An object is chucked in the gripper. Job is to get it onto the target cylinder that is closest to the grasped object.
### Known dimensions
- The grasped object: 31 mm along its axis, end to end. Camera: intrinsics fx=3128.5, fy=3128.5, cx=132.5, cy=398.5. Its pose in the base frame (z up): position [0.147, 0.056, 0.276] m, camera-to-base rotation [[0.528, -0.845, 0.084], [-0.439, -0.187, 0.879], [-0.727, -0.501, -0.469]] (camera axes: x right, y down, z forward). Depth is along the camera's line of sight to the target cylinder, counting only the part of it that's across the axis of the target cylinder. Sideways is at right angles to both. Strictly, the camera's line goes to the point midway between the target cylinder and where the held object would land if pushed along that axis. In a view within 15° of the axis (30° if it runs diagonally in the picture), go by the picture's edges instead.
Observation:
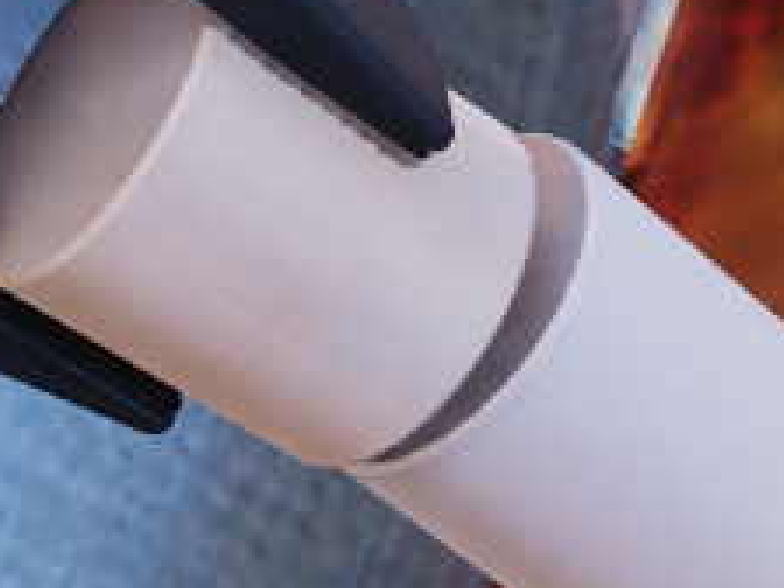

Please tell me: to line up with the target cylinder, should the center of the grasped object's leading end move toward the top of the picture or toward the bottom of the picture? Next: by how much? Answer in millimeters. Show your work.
Leading end at (406, 296), target cylinder at (440, 295)
Gap along the axis ≈ 2.9 mm
Pushed straight on, it lands at (433, 316)
Its miss has a component of 20.9 px toward the bottom of the picture
Scale that way ≈ 13.21 px/mm
Offset = 20.9 / 13.21 = 1.6 mm
Answer: 1.6 mm up

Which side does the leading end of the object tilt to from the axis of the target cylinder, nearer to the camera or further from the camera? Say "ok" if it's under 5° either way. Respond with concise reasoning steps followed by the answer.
If it were straight, the object would be seen about 59° from end-on
It's seen about 61° from end-on
Its back end leans 61 - 59 = 2° further from the camera, so its leading end points nearer to the camera
Answer: ok

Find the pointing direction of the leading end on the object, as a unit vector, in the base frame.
[0.08, -0.04, -1.00]

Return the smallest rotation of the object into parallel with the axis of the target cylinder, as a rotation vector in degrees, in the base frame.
[3, 5, 0]

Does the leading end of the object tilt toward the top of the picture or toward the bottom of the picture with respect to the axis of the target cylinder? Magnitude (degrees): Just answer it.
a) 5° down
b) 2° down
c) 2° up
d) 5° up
d

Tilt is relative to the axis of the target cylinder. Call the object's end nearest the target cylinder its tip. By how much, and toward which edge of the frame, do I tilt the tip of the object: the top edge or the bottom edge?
5° toward the bottom edge

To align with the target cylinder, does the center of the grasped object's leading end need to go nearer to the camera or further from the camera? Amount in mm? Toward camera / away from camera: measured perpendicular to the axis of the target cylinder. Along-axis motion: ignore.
1.0 mm further

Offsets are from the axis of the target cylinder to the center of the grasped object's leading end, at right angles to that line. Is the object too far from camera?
No

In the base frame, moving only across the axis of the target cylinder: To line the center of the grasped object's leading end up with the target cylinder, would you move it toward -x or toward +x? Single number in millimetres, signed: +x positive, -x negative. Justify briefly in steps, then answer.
Move toward the bottom of the picture ≈ -1.6 mm, along [-0.98, 0.19, 0.00]
Move further from the camera ≈ 1.0 mm, along [0.19, 0.98, 0.00]
x: -1.6 × -0.98 + 1.0 × 0.19 = 1.8 mm
Answer: 1.8

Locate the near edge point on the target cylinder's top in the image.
(528, 361)

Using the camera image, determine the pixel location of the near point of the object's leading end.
(486, 357)

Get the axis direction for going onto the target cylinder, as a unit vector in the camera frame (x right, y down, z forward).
[0.73, 0.50, 0.47]

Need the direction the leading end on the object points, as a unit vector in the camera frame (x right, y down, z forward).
[0.79, 0.44, 0.43]
